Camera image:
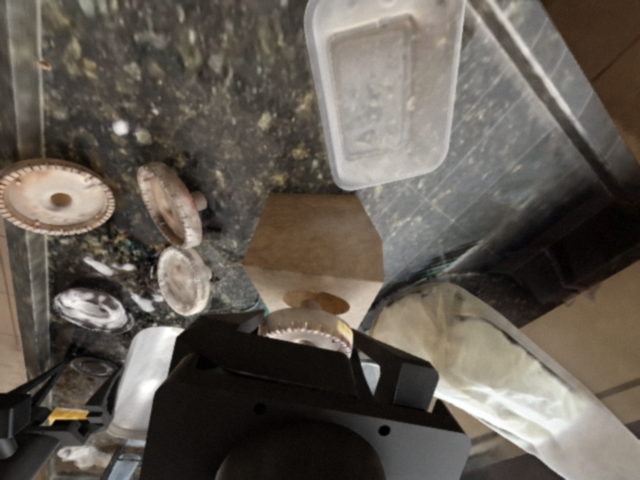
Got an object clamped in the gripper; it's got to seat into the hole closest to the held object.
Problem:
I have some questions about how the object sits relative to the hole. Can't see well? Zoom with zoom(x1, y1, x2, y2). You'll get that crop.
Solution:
zoom(250, 250, 390, 390)
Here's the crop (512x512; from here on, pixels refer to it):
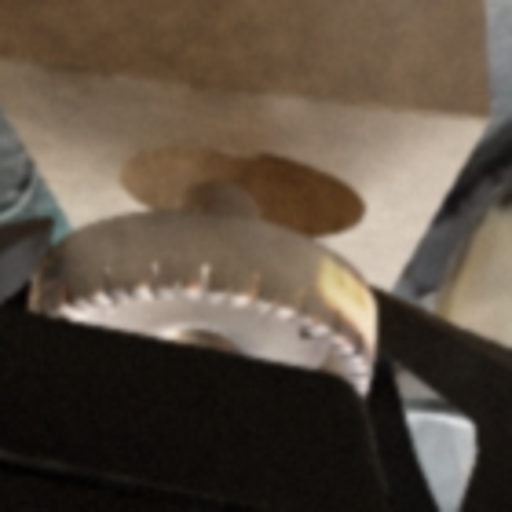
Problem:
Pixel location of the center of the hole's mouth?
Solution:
(240,198)
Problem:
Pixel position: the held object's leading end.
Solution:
(217,205)
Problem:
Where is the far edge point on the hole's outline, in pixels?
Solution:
(233,235)
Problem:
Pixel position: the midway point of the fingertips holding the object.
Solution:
(205,279)
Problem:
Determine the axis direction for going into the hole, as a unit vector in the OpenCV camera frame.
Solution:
[0.14, -0.80, 0.59]
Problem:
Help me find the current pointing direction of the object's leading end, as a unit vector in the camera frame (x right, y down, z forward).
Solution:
[0.07, -0.63, 0.77]
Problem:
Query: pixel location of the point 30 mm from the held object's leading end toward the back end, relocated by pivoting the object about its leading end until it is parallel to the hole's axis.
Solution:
(193,347)
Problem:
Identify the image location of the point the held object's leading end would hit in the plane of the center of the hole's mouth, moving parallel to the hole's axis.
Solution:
(221,180)
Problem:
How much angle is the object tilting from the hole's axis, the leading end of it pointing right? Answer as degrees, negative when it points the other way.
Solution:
-2
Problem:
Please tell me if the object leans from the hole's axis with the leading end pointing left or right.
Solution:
Left
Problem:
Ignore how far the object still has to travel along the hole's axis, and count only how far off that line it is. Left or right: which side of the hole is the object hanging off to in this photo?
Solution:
left
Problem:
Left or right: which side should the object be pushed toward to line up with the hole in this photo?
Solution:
right
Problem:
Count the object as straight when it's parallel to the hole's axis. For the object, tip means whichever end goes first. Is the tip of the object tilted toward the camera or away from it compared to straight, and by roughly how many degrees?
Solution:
Away from the camera, 15°
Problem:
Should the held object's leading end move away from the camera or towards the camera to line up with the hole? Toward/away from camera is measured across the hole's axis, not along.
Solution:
Away
